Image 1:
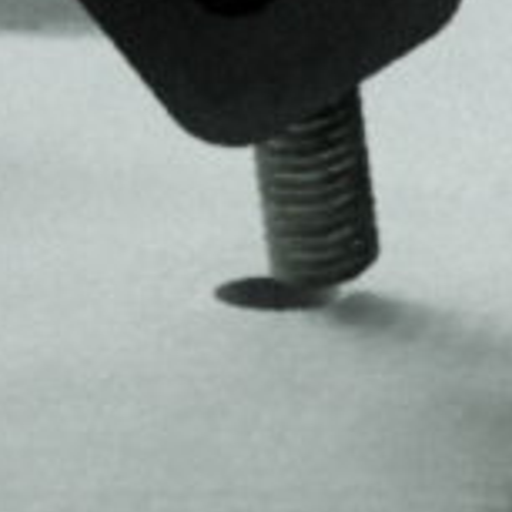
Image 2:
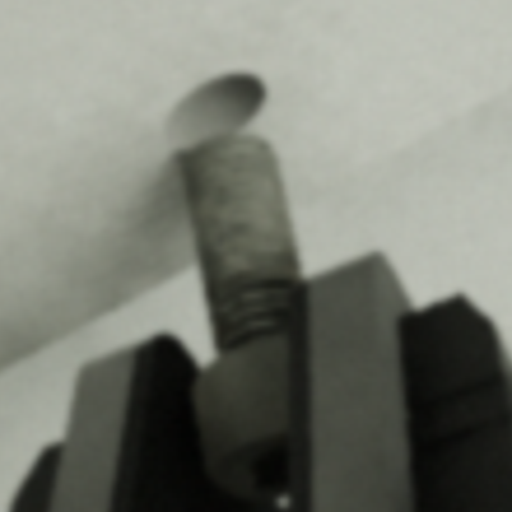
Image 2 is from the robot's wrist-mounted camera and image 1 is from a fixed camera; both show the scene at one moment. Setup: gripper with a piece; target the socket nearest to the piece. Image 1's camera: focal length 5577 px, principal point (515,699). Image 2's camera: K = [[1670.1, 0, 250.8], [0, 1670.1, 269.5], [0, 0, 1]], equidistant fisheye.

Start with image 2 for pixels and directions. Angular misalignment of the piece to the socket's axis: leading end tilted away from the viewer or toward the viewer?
Away
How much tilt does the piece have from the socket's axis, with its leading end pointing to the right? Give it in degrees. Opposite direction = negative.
16
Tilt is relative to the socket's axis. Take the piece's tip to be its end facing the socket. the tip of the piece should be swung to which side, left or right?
left
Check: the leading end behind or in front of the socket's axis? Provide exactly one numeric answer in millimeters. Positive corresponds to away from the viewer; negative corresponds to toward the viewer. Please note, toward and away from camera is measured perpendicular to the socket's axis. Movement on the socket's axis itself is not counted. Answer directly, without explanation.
3.3
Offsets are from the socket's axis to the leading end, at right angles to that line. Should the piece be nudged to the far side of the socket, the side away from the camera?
No
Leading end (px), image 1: (324,260)
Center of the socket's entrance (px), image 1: (279,291)
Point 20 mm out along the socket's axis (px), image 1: (278,11)
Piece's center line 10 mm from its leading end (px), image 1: (308,135)
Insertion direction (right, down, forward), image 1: [-0.01, 0.94, 0.34]
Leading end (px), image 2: (229,161)
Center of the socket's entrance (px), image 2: (215,113)
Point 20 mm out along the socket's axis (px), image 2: (329,307)
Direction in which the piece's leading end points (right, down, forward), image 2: [-0.17, -0.85, 0.50]
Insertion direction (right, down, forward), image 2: [-0.44, -0.78, 0.45]
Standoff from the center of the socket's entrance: 2.6 mm
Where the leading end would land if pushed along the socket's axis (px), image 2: (215,137)
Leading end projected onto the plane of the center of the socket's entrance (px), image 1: (324,296)
